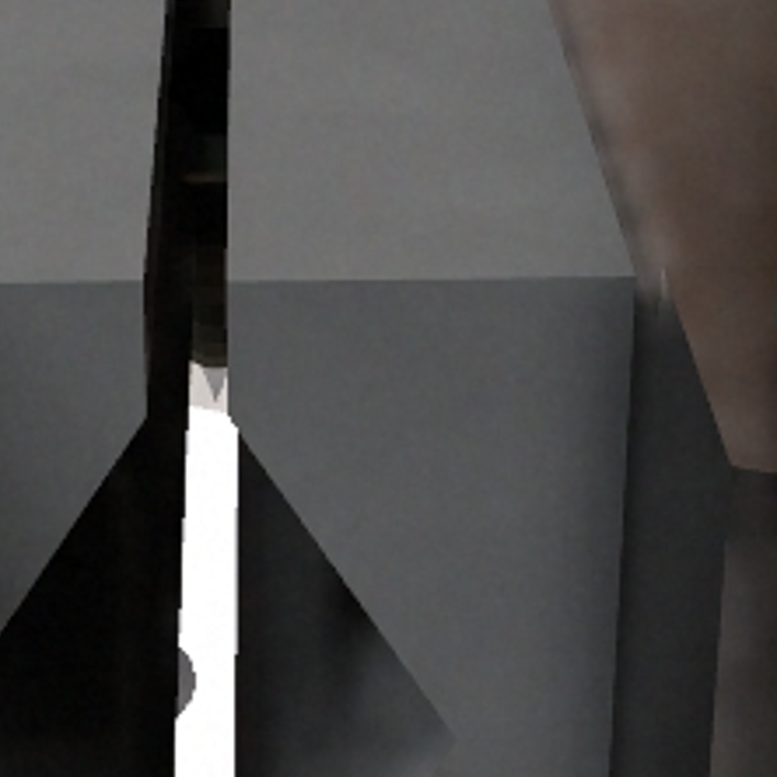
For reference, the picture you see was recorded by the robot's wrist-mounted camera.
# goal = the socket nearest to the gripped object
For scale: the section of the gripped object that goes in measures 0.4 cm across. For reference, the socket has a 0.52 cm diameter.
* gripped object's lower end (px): (216, 403)
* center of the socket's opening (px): (146, 680)
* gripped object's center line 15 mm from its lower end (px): (213, 240)
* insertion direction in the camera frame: [0.05, 0.37, 0.93]
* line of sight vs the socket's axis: 22.9°
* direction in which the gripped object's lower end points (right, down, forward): [0.05, 0.32, 0.95]
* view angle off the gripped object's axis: 24.5°
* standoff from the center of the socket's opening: 30 mm
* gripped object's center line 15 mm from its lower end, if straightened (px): (212, 220)

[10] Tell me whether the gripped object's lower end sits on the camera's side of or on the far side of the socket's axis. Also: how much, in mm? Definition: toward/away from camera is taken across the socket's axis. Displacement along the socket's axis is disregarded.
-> 0 mm
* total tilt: 3.3°
